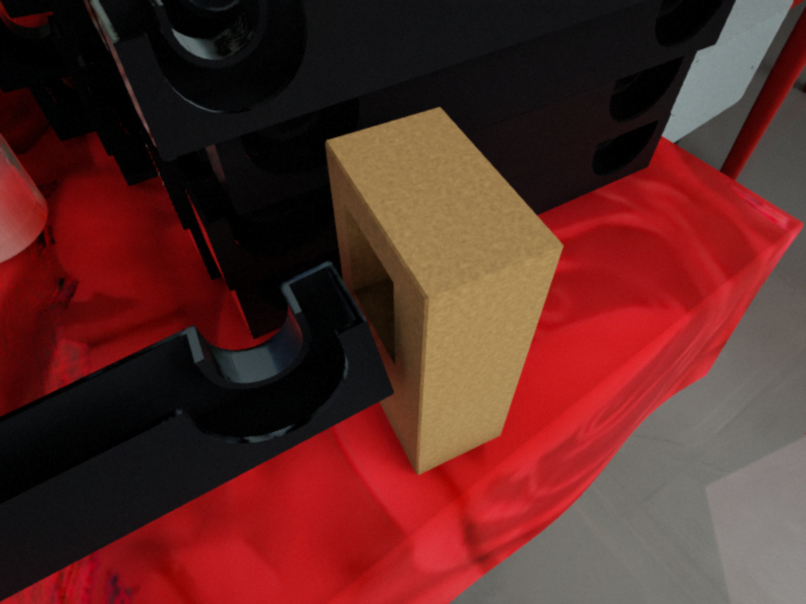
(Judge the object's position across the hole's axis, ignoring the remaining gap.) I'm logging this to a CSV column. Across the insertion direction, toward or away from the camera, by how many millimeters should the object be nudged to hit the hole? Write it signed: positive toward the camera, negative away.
-5.0
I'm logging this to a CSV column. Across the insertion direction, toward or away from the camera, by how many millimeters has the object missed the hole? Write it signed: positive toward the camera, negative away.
5.0
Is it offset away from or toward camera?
Toward
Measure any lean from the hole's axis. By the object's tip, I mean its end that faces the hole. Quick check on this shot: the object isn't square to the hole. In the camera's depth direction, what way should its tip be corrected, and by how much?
Away from the camera, 6°
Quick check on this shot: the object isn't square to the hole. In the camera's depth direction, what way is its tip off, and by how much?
Toward the camera, 6°
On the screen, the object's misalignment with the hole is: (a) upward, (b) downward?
(b) downward
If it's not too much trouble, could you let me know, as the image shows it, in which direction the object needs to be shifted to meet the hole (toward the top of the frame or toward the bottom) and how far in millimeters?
Toward the top of the frame, 8.8 mm
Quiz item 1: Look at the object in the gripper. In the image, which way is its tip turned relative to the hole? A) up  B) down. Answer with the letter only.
A
